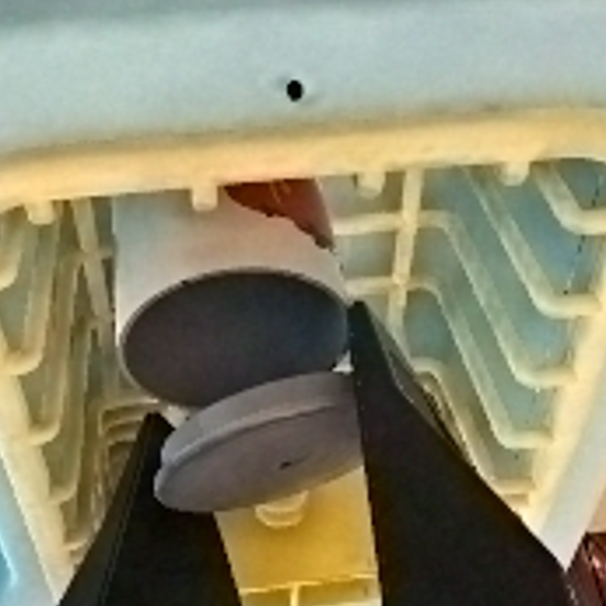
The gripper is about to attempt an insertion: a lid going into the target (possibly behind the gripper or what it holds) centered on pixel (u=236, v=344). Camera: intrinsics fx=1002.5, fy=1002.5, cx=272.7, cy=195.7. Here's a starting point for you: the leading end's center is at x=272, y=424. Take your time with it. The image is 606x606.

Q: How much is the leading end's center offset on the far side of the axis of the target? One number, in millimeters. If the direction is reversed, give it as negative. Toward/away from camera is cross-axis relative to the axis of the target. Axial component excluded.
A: 6.0

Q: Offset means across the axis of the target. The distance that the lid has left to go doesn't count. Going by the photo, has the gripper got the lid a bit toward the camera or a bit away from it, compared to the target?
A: A bit away from the camera, 6.0 mm.

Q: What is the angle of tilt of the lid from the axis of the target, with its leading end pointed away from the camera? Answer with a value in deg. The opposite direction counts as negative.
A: -13

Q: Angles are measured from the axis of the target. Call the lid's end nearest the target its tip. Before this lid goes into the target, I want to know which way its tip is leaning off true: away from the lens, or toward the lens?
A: Toward the lens

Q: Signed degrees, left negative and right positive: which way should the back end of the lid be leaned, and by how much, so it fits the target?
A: -8°

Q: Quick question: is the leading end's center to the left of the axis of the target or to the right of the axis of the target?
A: right

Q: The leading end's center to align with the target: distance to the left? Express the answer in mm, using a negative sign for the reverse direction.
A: 4.4

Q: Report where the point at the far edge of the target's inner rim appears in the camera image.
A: x=246, y=407

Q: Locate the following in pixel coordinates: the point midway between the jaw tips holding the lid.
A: x=272, y=376

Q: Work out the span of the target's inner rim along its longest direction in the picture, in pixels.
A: 226 px

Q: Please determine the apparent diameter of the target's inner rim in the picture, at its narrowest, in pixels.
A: 137 px

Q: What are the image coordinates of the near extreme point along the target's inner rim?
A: x=224, y=271

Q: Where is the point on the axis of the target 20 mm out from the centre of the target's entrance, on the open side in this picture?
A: x=249, y=437

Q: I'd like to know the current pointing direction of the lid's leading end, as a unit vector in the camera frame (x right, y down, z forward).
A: [-0.28, -0.81, 0.52]

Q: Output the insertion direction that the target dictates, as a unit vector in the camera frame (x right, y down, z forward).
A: [-0.14, -0.70, 0.71]

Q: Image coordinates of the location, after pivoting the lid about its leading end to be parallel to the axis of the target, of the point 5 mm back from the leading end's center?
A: x=276, y=448

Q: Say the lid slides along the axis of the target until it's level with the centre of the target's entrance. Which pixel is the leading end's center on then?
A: x=262, y=359
